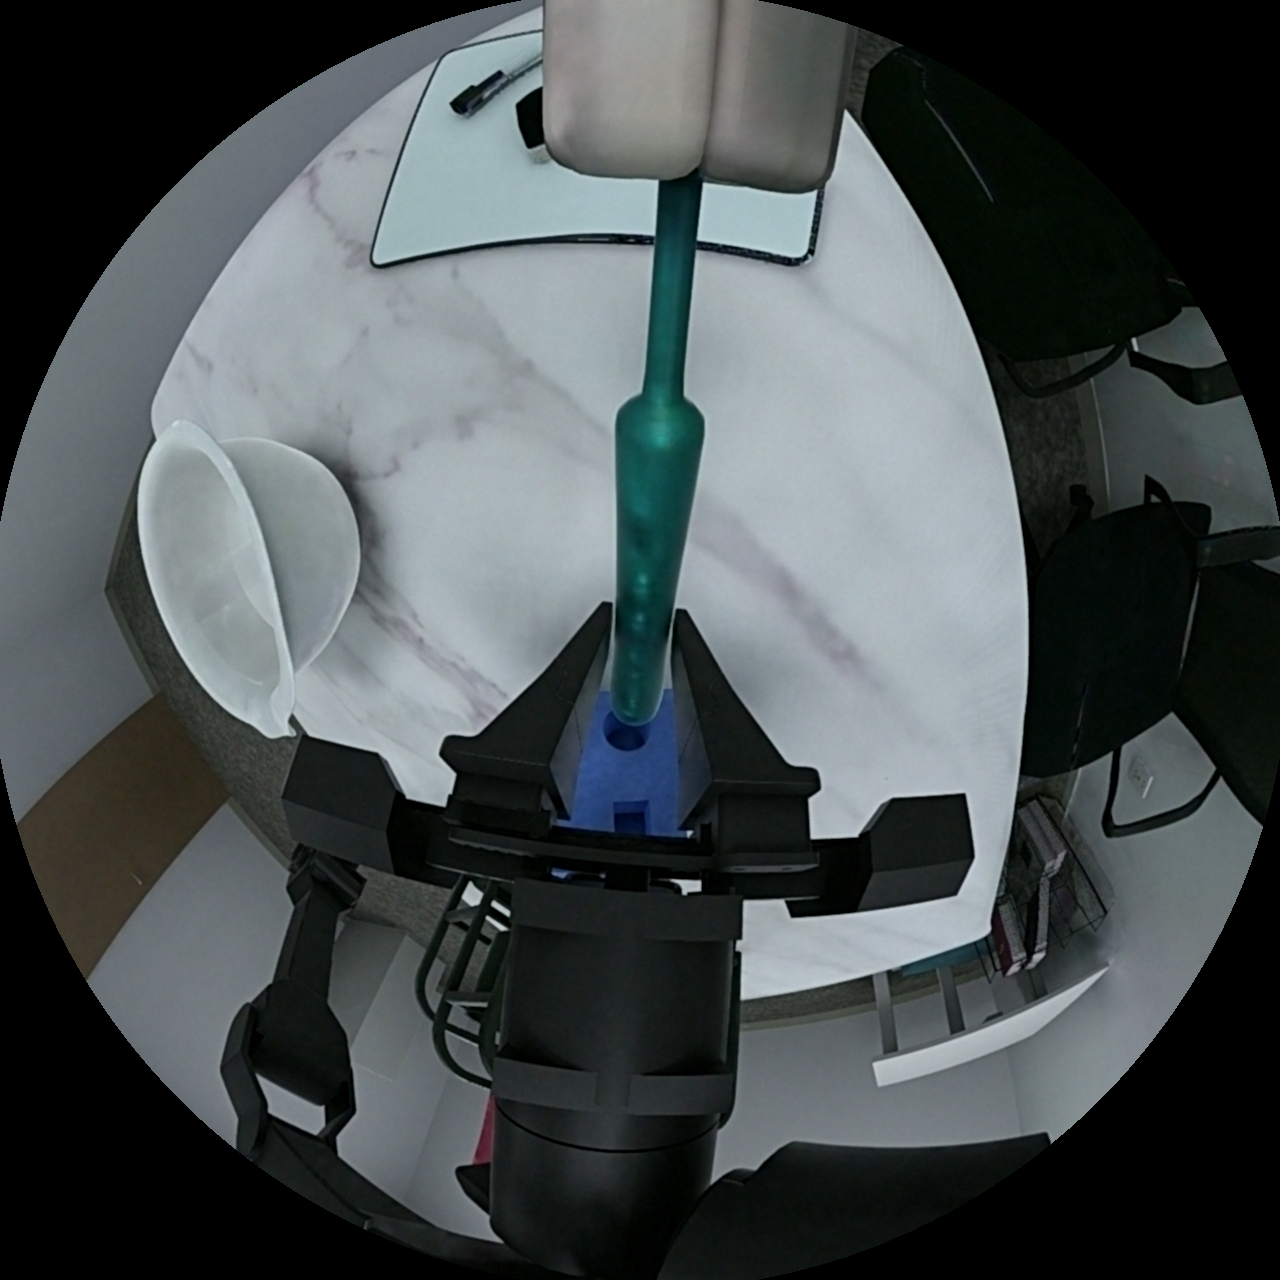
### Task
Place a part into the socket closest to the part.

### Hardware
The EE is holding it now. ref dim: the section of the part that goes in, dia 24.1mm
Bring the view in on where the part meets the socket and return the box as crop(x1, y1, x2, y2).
crop(550, 580, 790, 820)
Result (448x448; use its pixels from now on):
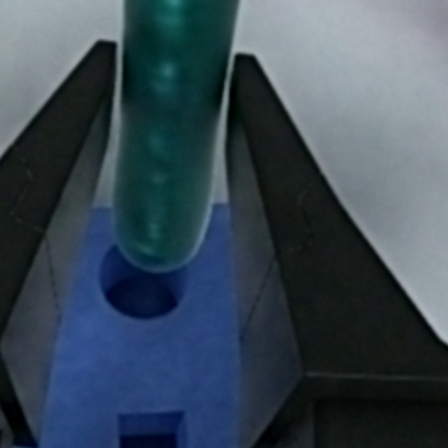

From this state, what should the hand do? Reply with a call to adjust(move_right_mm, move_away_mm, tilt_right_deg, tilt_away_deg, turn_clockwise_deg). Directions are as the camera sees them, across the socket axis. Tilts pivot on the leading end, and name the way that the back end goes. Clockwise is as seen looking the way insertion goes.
adjust(-2.7, 3.3, 1, 0, 0)

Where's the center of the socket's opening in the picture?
(143, 276)

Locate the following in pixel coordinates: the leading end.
(158, 235)

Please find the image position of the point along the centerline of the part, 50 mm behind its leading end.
(166, 137)

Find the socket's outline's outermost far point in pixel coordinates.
(148, 235)

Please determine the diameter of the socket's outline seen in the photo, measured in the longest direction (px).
90 px

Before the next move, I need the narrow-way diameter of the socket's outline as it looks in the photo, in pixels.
83 px

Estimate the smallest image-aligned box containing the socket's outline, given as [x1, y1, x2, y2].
[98, 235, 188, 319]

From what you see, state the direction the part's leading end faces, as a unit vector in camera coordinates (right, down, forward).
[-0.05, 0.54, 0.84]

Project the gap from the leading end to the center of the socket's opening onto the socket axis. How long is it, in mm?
39.5 mm

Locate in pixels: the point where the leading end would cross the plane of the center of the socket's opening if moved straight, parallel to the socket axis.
(151, 287)
